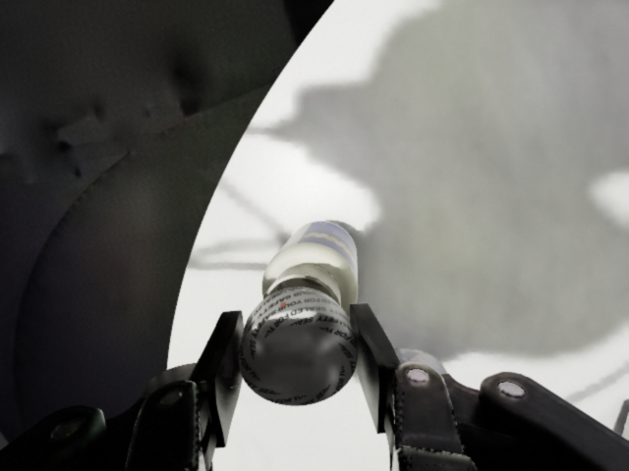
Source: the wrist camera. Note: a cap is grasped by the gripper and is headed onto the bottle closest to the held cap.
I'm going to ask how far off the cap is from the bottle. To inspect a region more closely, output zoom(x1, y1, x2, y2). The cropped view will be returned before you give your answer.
zoom(210, 200, 400, 390)
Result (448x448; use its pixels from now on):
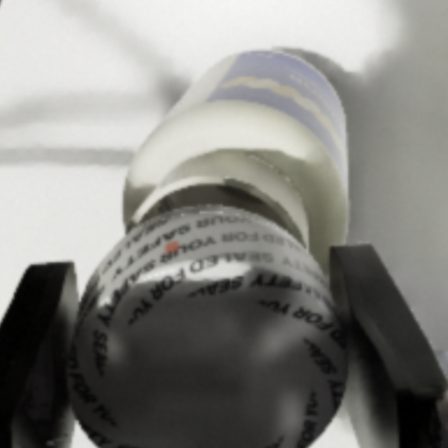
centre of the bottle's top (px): (214,266)
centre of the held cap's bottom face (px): (206,304)
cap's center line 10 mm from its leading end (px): (208,346)
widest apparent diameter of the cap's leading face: 227 px
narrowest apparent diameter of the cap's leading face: 189 px
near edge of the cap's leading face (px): (241,207)
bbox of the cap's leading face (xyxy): [91, 203, 318, 394]
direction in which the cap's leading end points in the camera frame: [-0.07, -0.34, 0.94]
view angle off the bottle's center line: 30°
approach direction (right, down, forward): [0.12, -0.23, 0.97]
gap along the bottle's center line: 7 mm
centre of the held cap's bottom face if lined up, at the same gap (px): (206,288)
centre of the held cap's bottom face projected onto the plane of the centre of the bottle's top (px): (214,281)

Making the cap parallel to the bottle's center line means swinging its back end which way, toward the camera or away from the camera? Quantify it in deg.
3° toward

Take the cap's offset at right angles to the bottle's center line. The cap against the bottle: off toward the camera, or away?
away

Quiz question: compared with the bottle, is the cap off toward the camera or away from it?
Away from it

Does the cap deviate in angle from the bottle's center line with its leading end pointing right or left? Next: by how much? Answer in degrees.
13° left
